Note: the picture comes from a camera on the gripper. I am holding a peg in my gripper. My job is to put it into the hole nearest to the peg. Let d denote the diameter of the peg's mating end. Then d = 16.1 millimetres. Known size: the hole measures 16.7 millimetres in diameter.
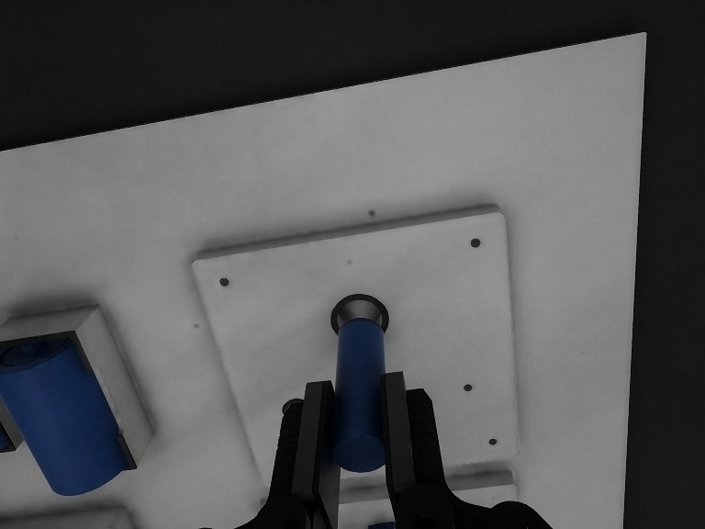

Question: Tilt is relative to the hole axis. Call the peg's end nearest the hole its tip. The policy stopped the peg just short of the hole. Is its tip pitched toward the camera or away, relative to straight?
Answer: Its tip is pitched toward the camera.

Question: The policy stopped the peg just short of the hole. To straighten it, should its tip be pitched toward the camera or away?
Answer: Its tip should be pitched away from the camera.
